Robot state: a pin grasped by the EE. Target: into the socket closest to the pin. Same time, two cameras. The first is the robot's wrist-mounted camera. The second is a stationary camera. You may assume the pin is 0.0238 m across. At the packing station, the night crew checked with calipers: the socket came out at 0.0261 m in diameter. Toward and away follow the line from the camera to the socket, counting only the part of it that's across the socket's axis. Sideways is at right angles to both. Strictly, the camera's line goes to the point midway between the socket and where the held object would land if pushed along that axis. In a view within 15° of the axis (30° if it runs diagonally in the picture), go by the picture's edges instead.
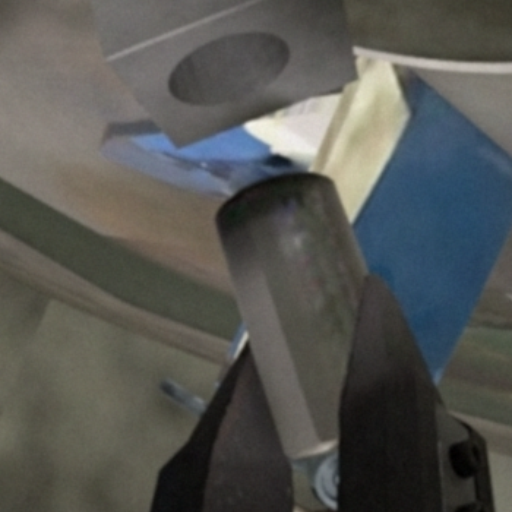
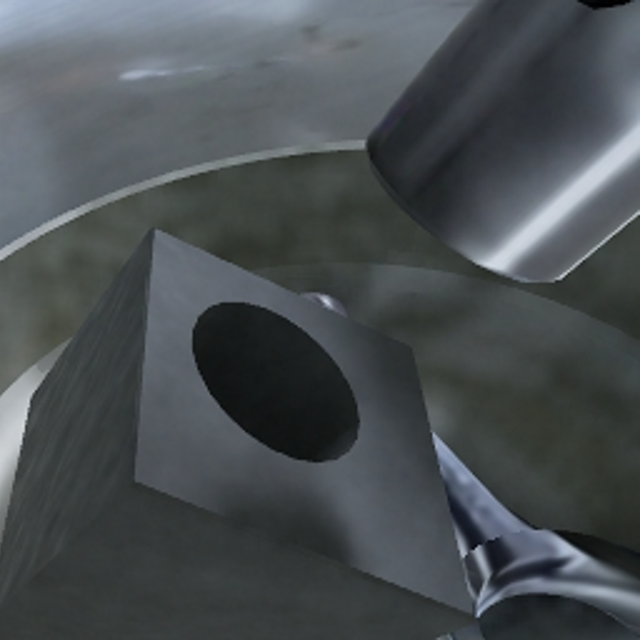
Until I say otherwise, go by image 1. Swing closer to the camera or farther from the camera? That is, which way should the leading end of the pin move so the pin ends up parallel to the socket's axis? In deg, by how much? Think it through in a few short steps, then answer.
Leading end at (274, 201)
30 mm back along its center line: (324, 349)
If it were straight, that would be at (328, 350)
The difference has a component of 1.8 px closer to the camera
At about 0.84 px/mm, that's 1.8 / 0.84 = 2.1 mm
Its back end leans asin(2.1 / 30) = 4° that way, so its leading end points farther from the camera
=> closer, 4°
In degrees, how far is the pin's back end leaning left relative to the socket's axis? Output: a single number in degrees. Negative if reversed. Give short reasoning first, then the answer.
Leading end at (274, 201)
30 mm back along its center line: (324, 349)
If it were straight, that would be at (328, 350)
The difference has a component of 3.4 px left
At about 5.73 px/mm, that's 3.4 / 5.73 = 0.6 mm
Its back end leans asin(0.6 / 30) = 1° that way, so its leading end points right
=> 1
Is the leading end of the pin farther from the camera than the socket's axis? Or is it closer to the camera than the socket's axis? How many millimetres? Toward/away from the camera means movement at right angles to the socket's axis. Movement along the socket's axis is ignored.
closer, 0.3 mm
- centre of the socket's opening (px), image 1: (229, 70)
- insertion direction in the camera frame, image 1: [-0.33, -0.82, 0.47]
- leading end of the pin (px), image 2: (456, 208)
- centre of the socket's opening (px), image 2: (277, 376)
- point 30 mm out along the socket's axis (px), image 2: (458, 211)
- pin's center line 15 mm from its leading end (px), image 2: (584, 78)
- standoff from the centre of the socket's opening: 30.1 mm
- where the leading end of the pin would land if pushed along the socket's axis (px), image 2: (275, 374)
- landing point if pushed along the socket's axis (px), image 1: (228, 70)
